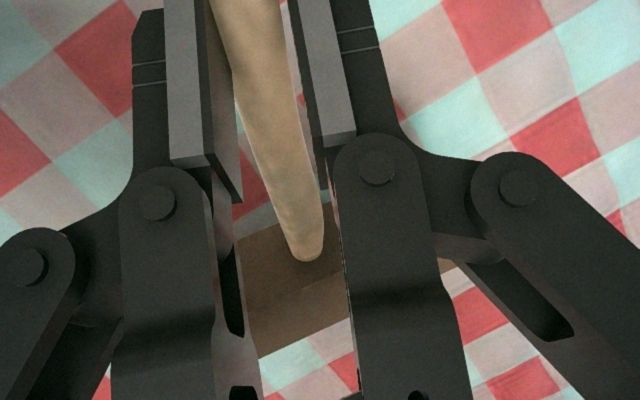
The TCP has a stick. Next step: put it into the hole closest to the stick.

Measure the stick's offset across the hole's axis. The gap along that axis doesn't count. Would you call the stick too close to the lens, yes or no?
Yes
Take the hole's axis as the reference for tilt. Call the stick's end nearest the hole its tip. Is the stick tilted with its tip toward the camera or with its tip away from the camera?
It's tilted 4° with its tip away from the camera.
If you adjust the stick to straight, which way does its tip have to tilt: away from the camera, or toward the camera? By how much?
Toward the camera, 4 degrees
